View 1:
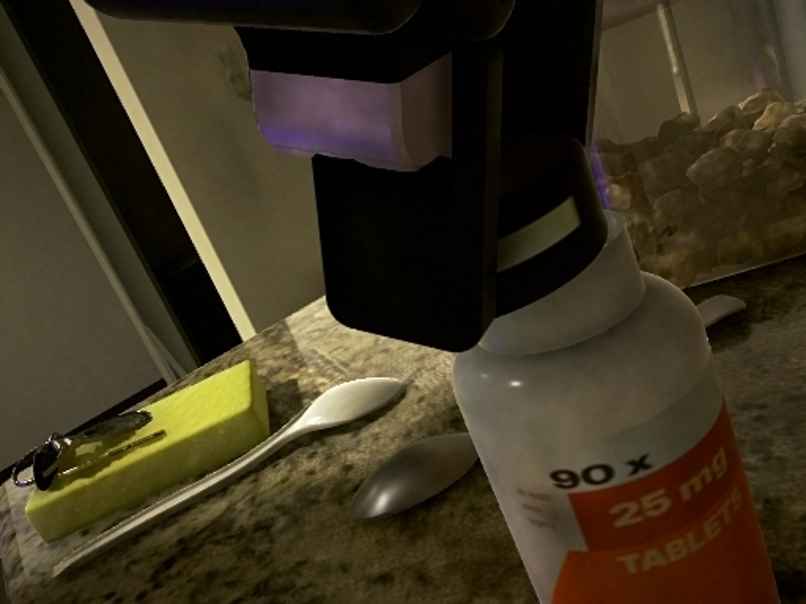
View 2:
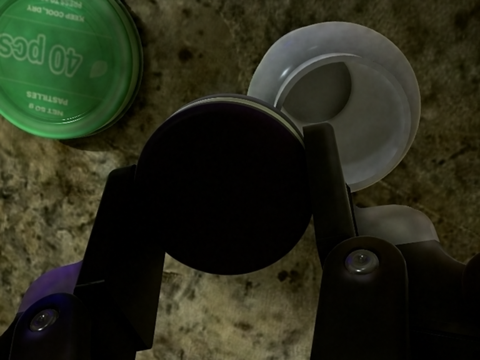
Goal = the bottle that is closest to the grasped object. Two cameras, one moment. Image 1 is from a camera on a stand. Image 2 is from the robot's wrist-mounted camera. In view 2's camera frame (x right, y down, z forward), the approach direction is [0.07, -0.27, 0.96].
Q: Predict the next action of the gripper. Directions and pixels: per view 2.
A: Tilt the grasped object's back end 2.6° toward the top of the picture, pivoting on its leading end. Move the grasped object 27.0 mm to the right and 11.1 mm toward the top of the picture. Then push it straight on.
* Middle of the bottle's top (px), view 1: [535, 246]
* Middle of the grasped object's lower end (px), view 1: [480, 266]
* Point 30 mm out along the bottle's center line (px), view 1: [483, 96]
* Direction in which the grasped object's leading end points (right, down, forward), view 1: [0.36, 0.86, 0.37]
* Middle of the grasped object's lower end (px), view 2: [230, 175]
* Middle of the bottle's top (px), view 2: [341, 125]
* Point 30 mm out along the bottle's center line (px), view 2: [359, 151]
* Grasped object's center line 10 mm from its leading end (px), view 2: [224, 189]
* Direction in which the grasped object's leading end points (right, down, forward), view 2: [0.10, -0.31, 0.94]
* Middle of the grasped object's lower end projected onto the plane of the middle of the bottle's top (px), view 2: [233, 166]
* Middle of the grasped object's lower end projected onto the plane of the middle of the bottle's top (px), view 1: [499, 317]
